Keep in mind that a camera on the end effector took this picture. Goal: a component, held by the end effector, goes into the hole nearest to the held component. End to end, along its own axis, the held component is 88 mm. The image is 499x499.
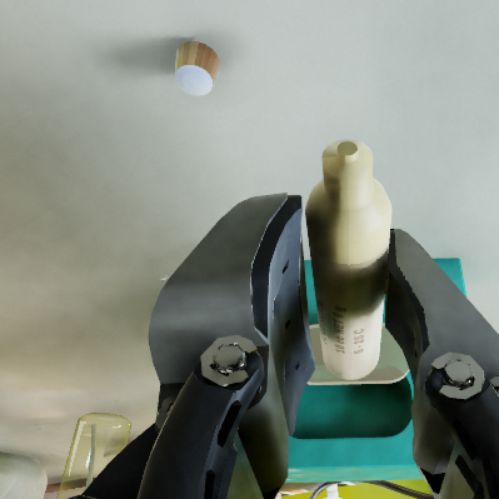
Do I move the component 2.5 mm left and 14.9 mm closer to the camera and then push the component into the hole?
Yes. It's already straight, so go ahead.
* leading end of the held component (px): (351, 354)
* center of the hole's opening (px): (344, 400)
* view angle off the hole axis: 20°
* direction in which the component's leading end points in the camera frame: [0.00, 0.57, 0.82]
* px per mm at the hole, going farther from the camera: 3.1
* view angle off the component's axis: 25°
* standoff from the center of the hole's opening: 1.0 mm
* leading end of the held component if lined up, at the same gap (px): (344, 399)
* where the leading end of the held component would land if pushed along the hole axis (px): (351, 355)
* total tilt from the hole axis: 0°
